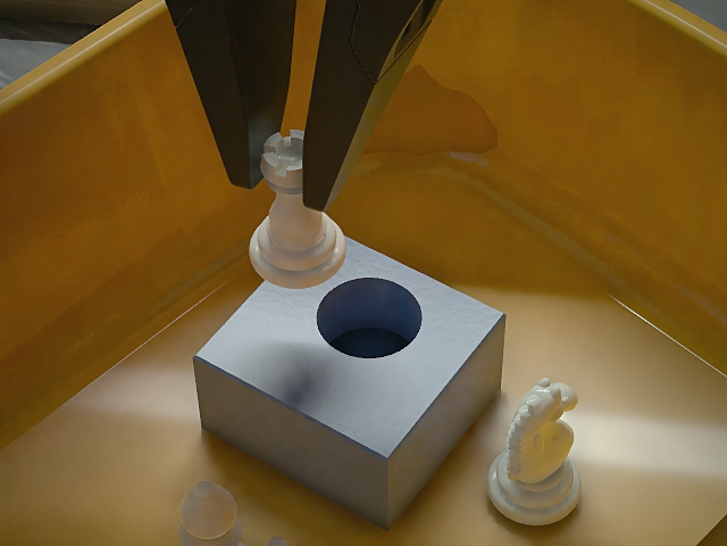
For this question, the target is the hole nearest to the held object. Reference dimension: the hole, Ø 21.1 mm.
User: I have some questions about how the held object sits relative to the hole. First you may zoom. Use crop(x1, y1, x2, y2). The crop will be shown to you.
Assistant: crop(130, 10, 530, 410)
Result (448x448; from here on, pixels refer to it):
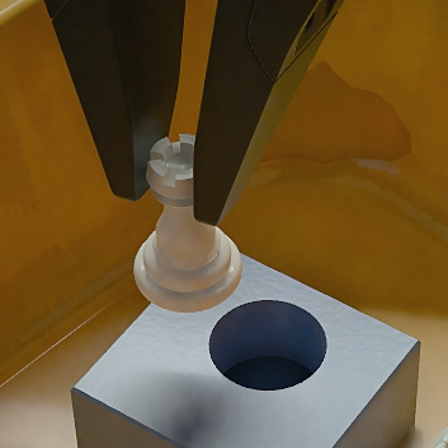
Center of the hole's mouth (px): [267, 344]
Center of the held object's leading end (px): [188, 274]
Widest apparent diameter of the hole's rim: 118 px
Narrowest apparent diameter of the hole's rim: 90 px
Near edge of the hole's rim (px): [270, 390]
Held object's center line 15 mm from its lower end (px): [184, 213]
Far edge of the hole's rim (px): [265, 299]
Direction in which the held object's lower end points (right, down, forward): [0.02, 0.66, 0.75]

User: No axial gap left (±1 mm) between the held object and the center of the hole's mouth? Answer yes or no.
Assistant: No
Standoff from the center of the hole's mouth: 0.019 m
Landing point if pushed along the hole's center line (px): [192, 346]

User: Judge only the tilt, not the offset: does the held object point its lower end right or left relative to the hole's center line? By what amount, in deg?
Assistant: 0°

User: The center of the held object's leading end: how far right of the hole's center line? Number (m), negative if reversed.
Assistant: -0.013

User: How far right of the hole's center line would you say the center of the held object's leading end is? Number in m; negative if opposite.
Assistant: -0.013

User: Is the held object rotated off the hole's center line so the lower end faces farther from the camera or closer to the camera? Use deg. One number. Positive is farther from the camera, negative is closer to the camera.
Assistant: 0
